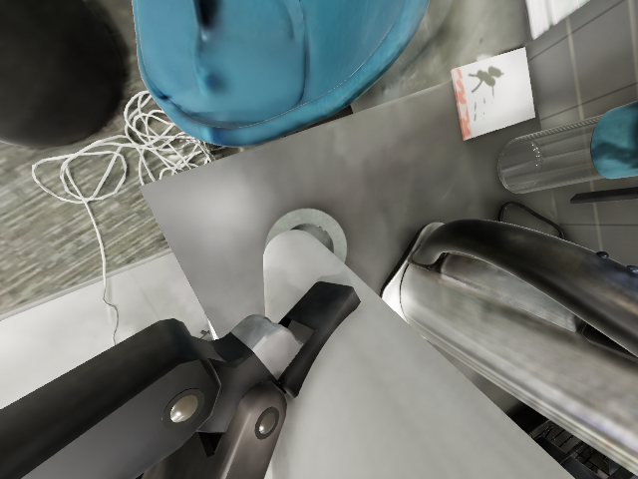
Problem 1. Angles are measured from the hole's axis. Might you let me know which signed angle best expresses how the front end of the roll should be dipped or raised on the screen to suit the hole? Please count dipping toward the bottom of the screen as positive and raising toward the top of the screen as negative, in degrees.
+9°

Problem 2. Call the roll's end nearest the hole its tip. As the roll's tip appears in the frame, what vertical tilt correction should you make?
Tip tilted down

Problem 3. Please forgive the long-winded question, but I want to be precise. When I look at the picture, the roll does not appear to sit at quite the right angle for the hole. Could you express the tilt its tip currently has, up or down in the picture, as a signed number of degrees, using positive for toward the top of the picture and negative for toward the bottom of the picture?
+9°

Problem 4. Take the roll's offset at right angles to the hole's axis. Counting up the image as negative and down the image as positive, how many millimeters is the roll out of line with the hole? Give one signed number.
+5.3 mm

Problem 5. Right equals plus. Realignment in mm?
18.7 mm

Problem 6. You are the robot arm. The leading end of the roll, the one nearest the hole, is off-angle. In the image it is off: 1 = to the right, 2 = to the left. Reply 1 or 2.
2

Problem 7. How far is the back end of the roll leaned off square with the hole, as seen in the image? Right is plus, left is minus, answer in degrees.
4°

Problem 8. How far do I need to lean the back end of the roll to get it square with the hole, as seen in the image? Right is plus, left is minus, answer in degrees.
-4°
